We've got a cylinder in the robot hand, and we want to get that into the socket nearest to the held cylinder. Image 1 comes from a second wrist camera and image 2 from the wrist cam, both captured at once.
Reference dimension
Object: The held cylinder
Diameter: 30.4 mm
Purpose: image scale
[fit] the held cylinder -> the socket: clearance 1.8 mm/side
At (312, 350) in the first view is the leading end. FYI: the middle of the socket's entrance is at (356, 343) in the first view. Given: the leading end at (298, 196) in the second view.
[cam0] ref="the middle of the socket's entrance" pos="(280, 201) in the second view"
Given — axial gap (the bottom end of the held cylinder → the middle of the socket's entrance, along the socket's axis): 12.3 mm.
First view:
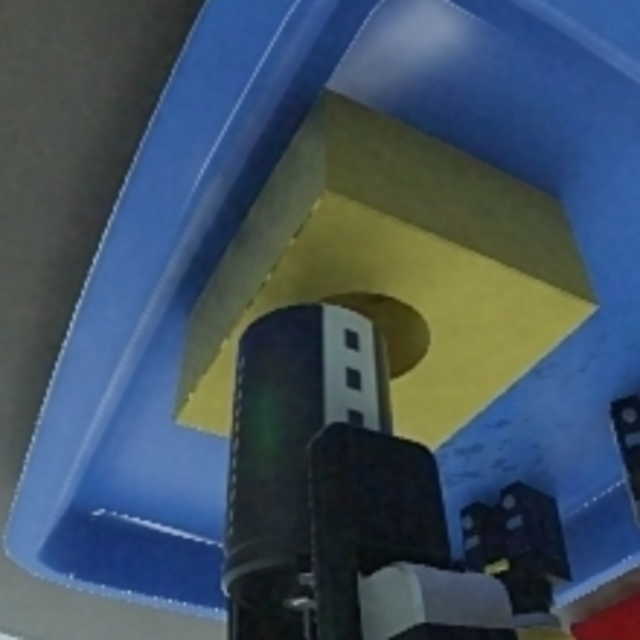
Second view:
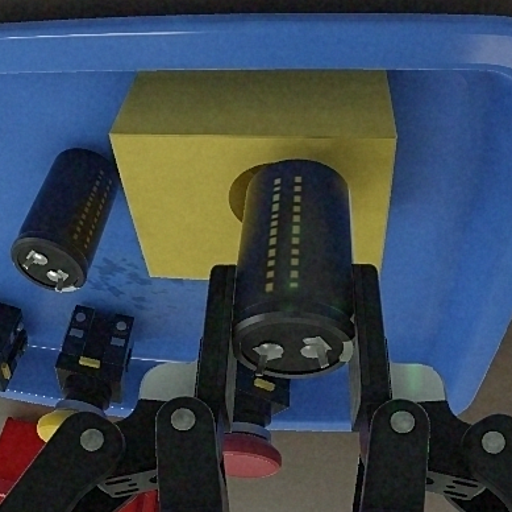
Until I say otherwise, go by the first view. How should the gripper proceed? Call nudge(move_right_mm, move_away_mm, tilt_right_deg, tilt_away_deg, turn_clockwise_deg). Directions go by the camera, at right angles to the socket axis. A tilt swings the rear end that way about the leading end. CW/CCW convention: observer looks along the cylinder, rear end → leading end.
nudge(9.6, 12.9, 0, 0, 0)
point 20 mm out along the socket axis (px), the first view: (359, 416)
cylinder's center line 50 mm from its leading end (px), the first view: (313, 583)
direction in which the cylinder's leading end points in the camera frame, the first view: [-0.03, -0.72, 0.69]
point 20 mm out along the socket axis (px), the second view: (276, 248)
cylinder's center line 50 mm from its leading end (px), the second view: (292, 343)
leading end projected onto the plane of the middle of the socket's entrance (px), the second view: (299, 168)
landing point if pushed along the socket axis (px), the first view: (312, 306)
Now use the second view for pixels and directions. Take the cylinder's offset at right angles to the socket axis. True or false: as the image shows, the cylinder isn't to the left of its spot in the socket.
True
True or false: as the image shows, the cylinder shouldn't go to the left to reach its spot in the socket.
False
